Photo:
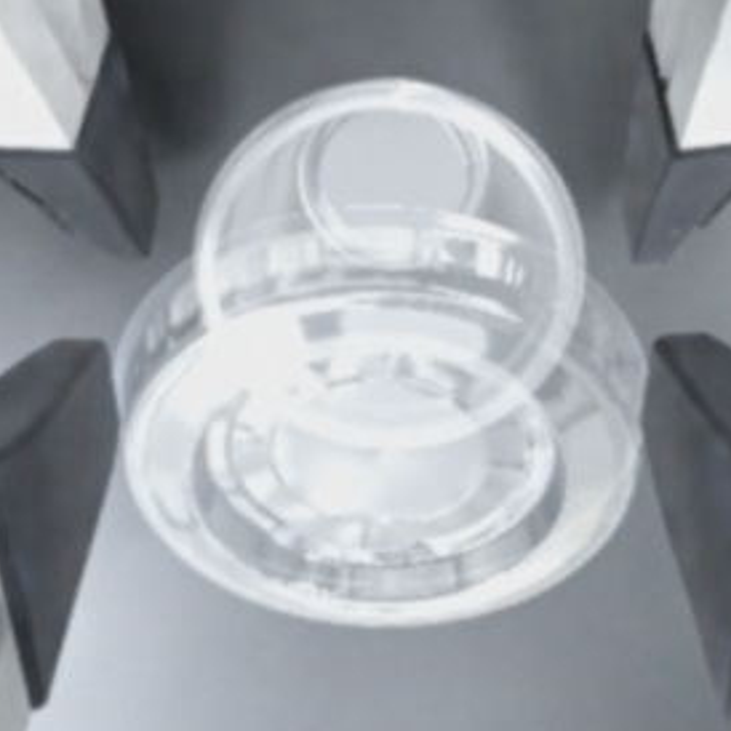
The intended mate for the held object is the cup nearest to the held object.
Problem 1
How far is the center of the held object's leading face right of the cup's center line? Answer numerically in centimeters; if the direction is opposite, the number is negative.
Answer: -0.01
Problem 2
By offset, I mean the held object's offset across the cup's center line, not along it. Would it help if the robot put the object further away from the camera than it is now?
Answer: Yes
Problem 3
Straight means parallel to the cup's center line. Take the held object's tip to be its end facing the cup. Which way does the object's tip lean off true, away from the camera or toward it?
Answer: Toward
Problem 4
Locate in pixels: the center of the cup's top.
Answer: [387, 274]
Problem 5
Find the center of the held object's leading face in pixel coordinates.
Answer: [378, 411]
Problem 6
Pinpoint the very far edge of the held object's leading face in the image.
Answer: [366, 579]
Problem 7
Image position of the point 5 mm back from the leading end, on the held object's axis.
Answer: [377, 456]
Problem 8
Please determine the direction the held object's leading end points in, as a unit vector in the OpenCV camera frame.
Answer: [0.04, -0.55, 0.83]
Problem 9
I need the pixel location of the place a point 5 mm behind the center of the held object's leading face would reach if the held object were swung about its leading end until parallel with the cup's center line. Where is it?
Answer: [376, 439]
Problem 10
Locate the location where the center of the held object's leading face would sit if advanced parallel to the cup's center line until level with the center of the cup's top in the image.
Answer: [386, 267]
